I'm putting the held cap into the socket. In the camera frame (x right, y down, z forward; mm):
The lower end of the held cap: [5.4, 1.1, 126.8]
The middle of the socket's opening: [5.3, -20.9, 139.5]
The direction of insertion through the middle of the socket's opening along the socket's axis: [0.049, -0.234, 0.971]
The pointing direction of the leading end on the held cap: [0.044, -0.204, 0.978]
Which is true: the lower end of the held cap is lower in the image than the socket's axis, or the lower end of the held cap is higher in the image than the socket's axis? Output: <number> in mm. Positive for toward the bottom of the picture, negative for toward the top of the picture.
18.4
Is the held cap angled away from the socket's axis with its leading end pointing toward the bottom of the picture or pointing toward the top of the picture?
down
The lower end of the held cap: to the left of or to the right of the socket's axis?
right
